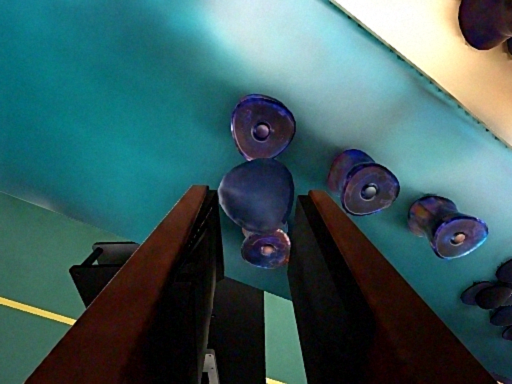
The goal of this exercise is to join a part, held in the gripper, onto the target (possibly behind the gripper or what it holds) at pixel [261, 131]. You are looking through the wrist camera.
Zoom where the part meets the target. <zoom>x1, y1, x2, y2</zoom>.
<zoom>130, 40, 380, 290</zoom>
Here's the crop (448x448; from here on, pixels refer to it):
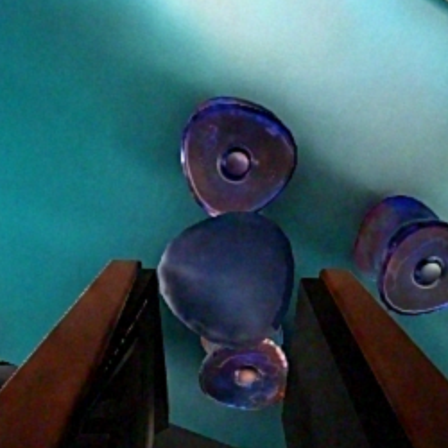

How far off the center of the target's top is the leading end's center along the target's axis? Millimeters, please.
Can't tell exactly when looking along the axis: roughly 25 to 36 mm. A side view would help.
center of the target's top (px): [236, 164]
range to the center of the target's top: 8.8 cm

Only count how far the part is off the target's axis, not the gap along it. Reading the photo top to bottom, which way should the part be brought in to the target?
Toward the top

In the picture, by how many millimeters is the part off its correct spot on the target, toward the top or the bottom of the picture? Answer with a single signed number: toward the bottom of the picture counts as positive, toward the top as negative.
+11 mm

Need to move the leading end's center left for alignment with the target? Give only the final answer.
no
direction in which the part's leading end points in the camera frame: [-0.04, 0.00, 1.00]
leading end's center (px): [229, 278]

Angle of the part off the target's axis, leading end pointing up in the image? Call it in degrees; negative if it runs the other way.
-25

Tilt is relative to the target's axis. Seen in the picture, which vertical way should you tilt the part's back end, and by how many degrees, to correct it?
Down, 25°
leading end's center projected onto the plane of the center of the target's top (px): [228, 218]
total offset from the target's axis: 11 mm
